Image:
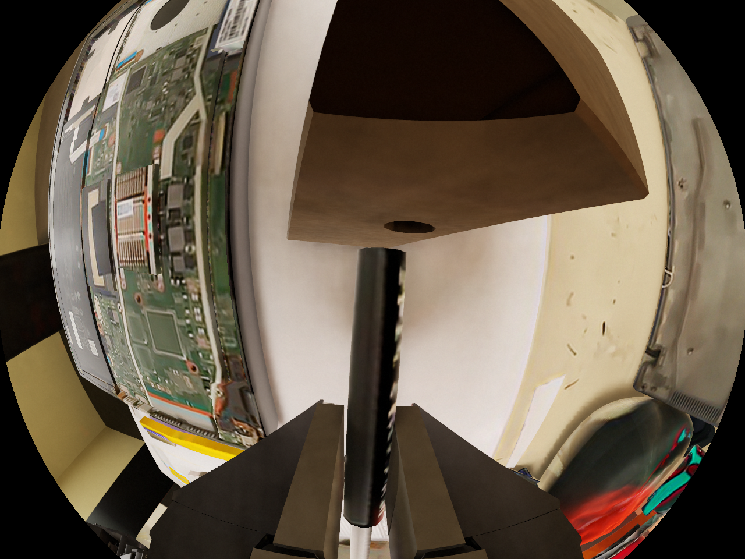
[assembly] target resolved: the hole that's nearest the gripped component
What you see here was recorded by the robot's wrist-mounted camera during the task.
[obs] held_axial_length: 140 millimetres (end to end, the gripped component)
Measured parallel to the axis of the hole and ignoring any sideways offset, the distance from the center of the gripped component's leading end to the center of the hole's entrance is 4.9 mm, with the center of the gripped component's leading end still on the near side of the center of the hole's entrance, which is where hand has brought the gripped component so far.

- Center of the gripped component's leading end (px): (382, 250)
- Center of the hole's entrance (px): (410, 227)
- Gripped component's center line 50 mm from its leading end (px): (368, 466)
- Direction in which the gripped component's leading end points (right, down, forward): [0.06, -1.00, -0.02]
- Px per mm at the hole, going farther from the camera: 1.1
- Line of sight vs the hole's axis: 78°
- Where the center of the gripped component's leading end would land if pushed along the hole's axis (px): (384, 226)
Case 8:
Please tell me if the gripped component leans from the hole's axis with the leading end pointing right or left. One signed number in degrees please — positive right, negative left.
0
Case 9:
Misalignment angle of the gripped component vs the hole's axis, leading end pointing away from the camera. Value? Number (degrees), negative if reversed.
-1
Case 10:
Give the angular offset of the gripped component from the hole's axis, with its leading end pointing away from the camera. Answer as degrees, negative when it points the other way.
-1
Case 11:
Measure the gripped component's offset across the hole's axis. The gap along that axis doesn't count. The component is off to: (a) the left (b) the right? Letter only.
a
